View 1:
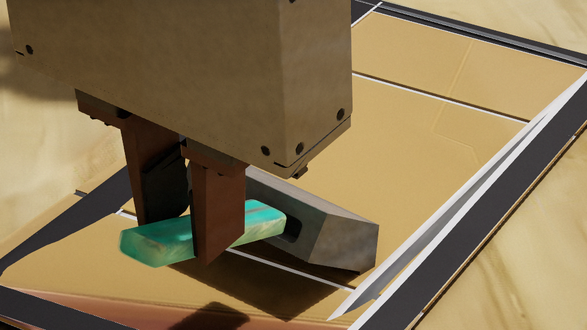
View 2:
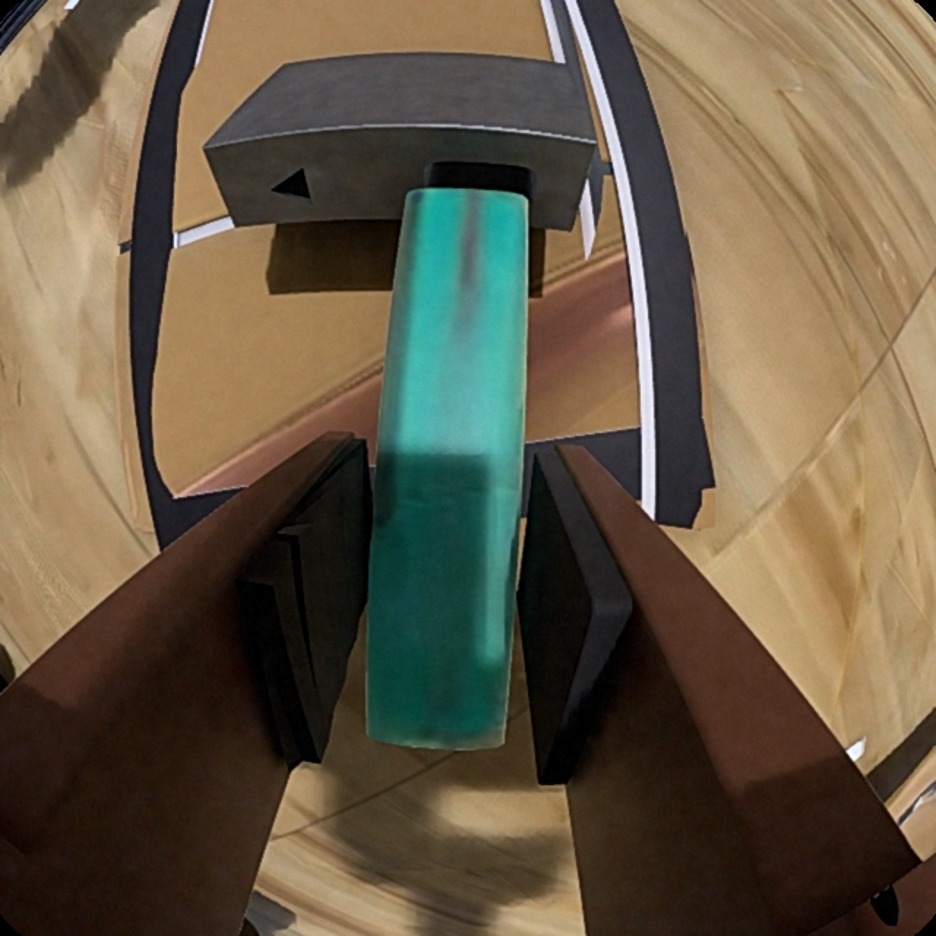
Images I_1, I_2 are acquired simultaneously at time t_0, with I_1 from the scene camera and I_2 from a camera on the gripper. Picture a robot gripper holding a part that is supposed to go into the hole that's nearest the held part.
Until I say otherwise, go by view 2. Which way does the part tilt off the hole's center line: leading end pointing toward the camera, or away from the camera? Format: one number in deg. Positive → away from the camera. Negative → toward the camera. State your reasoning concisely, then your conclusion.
If it were straight, the part would be seen about 35° from end-on
It's seen about 50° from end-on
Its tail end leans 50 - 35 = 15° away from the camera, so its leading end points toward the camera
Answer: -15
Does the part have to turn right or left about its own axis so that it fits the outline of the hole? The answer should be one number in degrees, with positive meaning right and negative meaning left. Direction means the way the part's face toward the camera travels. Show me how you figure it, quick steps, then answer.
Across its leading end, its midline runs from (411, 199) to (523, 205)
Matched to the hole, that would run from (411, 198) to (523, 205)
So it's rolled about 0°
Answer: 0
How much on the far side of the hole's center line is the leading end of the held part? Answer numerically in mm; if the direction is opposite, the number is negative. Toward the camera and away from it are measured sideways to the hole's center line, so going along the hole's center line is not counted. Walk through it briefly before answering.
View 2: leading end at (467, 200), hole at (480, 186)
View 1: leading end at (267, 216), hole at (279, 224)
Let g be the gap along the axis, d the offset away from view 2's camera, and s the offset to the right in view 2
s ≈ -2.3 mm
In view 2 it looks 3.1 mm out along the axis: 0.55 g + 0.84 d + 0.02 s = 3.1
In view 1 it looks -2.7 mm across the axis (down is positive): 0.98 d + 0.22 s = -2.7
Solving: g = 9.1 mm, d = -2.2 mm
Answer: -2.2
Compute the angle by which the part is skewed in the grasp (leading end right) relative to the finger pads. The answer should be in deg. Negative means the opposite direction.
0
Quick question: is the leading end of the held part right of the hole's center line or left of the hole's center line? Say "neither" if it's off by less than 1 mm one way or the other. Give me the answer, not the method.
left
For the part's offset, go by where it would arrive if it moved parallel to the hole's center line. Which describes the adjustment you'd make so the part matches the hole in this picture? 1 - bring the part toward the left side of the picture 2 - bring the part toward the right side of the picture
2
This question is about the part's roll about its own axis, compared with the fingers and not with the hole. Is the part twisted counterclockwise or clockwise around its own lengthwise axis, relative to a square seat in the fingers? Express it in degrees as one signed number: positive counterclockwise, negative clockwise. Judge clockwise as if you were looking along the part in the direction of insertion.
-1
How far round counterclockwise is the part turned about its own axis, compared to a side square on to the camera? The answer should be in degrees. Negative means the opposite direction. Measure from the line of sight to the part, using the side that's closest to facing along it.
1
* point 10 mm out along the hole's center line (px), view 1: (268, 222)
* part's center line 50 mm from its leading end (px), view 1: (203, 232)
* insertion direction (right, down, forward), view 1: [0.48, 0.13, 0.87]
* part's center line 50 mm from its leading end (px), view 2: (449, 461)
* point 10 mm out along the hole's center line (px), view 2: (478, 213)
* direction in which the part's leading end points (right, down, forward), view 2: [0.06, -0.99, 0.09]
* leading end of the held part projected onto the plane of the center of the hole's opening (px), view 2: (469, 176)
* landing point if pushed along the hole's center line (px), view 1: (277, 218)
